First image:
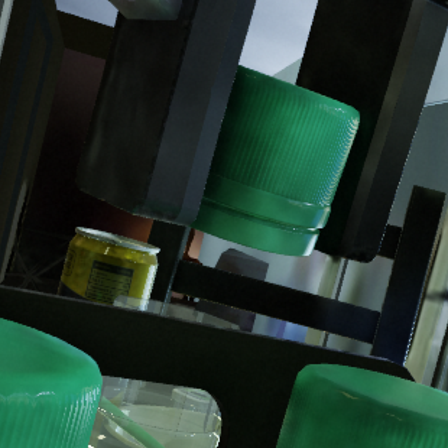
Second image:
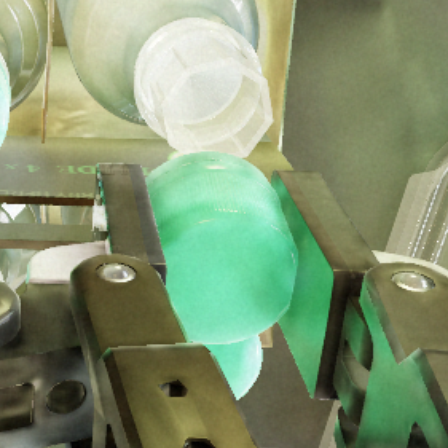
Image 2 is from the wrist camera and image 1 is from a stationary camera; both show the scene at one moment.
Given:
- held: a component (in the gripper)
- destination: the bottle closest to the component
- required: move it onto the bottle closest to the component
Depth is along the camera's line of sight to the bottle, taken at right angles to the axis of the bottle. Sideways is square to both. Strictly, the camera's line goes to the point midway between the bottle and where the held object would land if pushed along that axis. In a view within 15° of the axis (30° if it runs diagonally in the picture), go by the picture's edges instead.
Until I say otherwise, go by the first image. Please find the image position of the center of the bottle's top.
[179, 313]
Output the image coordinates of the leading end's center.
[225, 223]
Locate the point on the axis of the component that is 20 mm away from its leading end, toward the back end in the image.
[272, 83]
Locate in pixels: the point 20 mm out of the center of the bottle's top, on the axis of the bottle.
[211, 188]
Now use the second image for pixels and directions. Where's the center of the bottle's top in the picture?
[217, 112]
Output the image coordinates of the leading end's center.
[202, 214]
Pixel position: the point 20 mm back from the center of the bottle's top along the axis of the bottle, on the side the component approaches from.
[241, 148]
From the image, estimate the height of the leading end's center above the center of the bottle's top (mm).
15.5 mm
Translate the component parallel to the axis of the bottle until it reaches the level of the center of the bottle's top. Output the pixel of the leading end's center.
[186, 182]
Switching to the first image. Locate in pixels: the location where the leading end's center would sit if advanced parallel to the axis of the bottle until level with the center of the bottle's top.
[197, 330]
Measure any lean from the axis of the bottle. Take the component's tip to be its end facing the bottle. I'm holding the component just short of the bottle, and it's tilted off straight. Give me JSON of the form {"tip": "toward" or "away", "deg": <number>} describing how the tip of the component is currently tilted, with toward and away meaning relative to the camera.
{"tip": "away", "deg": 9}
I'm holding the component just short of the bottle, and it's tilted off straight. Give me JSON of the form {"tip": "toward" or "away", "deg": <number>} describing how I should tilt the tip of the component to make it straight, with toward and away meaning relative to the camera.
{"tip": "toward", "deg": 9}
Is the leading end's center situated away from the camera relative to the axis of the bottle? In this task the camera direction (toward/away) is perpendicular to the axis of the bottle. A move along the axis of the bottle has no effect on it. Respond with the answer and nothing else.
No
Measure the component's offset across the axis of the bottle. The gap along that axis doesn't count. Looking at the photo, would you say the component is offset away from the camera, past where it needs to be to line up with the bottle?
No
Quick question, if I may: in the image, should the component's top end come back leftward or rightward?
It should come back 3° leftward.
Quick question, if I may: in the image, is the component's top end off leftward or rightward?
It is off 3° rightward.
